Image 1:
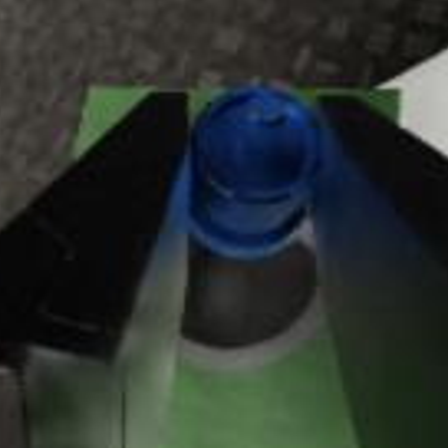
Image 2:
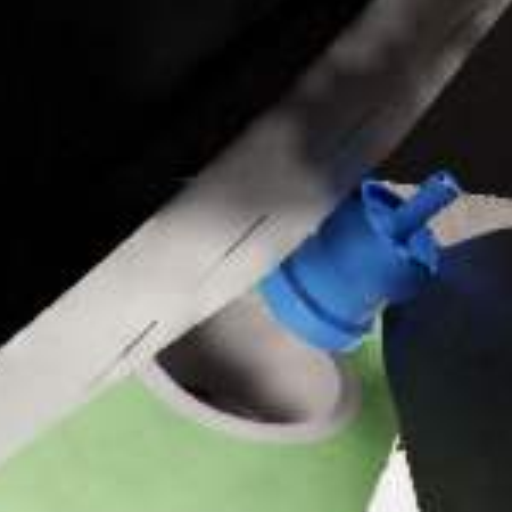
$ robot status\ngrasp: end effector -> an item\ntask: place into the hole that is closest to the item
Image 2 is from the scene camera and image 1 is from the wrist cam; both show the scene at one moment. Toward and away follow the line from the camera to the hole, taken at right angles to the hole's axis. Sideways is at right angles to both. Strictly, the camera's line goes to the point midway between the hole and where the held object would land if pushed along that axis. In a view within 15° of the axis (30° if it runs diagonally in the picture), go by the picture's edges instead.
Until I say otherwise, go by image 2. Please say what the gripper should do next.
Tilt the item's tail end 15° left, pivoting on its leading end. Shift the item 2 mm left and 6 mm towards the camera. Then slide it straight in.

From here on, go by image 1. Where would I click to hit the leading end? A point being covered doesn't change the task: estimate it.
[243, 199]

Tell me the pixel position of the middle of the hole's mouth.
[233, 265]

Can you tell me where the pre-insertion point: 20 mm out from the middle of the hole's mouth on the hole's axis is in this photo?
[197, 193]

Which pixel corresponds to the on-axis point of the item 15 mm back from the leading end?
[258, 141]

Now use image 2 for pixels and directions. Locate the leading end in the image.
[308, 303]

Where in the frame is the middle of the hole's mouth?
[251, 356]

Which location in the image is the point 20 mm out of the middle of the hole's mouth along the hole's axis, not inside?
[343, 208]

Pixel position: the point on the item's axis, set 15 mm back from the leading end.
[402, 223]

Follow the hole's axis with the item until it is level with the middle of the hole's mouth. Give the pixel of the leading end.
[285, 340]

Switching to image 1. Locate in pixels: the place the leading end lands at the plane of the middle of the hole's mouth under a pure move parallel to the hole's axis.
[251, 219]
